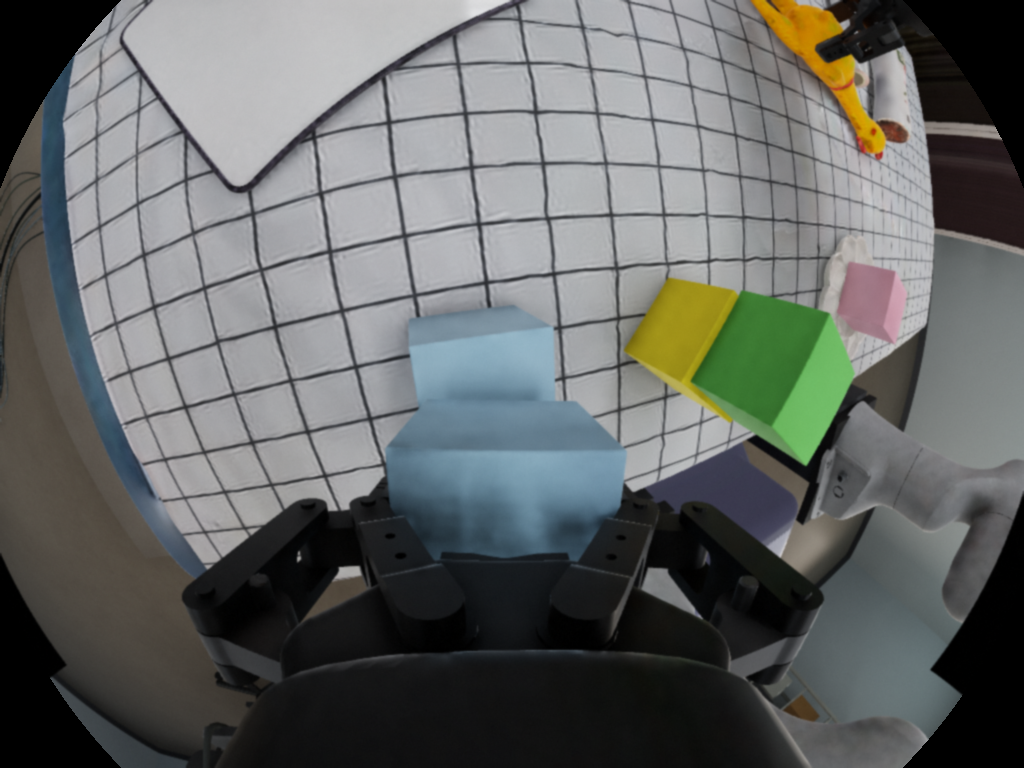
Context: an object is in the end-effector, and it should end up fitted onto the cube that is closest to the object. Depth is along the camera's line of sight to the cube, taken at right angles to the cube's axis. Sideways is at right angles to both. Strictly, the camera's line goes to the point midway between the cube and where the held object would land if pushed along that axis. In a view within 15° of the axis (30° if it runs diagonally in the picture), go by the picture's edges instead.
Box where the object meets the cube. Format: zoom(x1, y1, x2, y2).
zoom(300, 150, 780, 630)
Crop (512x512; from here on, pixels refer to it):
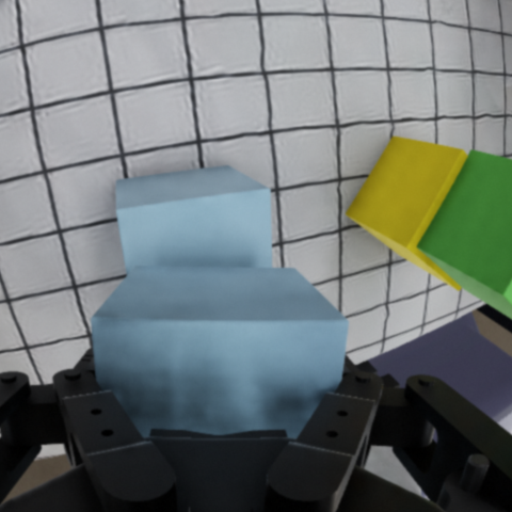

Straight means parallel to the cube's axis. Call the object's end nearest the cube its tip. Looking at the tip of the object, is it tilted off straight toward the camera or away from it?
Away

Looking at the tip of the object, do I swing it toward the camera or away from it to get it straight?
Toward

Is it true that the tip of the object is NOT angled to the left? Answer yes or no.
yes

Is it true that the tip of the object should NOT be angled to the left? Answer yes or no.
no

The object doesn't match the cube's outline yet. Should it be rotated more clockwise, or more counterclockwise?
It should be rotated more counterclockwise.

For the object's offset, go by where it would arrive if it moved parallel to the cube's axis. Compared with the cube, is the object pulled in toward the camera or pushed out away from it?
Pushed out

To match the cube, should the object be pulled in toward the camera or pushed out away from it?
Pulled in
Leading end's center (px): (214, 343)
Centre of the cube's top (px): (202, 271)
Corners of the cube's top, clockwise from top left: (114, 209), (271, 187), (274, 319), (140, 346)
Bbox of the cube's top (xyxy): [114, 187, 274, 346]
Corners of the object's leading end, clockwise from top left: (134, 264), (295, 267), (284, 408), (141, 407)
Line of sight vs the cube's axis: 26°
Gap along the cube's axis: 23 mm
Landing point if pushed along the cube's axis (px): (203, 317)
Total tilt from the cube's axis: 17°
